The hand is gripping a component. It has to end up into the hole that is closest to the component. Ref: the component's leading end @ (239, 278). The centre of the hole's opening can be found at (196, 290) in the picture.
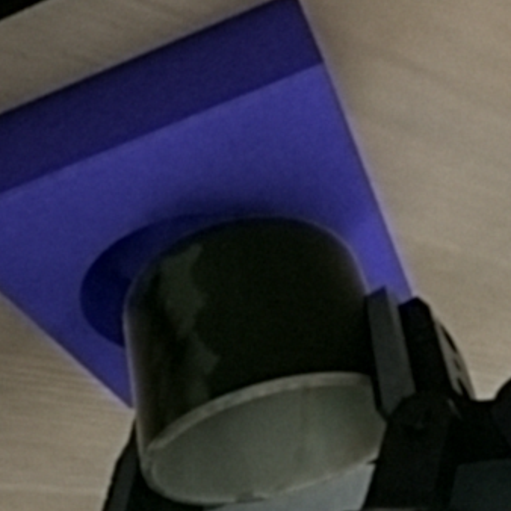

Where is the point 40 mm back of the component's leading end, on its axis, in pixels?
(274, 432)
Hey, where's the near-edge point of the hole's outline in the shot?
(180, 214)
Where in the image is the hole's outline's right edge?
(307, 270)
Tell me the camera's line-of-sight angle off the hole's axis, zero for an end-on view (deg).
53°
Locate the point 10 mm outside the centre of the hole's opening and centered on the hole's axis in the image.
(201, 321)
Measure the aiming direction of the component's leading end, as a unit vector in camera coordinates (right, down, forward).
[-0.21, -0.71, 0.67]
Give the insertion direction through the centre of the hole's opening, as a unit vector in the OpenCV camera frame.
[-0.18, -0.68, 0.71]
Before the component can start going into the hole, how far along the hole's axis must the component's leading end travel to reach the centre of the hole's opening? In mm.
9.7 mm
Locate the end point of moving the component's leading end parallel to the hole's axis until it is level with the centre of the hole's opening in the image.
(233, 248)
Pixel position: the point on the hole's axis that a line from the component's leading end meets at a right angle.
(200, 320)
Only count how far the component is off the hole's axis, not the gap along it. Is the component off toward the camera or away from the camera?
toward the camera
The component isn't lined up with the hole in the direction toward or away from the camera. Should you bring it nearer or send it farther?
Farther
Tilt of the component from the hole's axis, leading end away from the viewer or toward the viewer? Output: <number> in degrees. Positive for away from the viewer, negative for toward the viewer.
-3
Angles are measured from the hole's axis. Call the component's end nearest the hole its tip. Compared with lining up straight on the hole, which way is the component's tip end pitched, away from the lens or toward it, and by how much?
Toward the lens, 3°
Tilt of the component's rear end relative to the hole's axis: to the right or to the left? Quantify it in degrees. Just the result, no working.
Right, 2°
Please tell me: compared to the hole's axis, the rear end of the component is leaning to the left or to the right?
Right
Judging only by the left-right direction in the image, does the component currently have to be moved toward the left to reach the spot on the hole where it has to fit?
Yes
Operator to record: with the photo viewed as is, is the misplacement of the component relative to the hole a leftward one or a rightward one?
Rightward
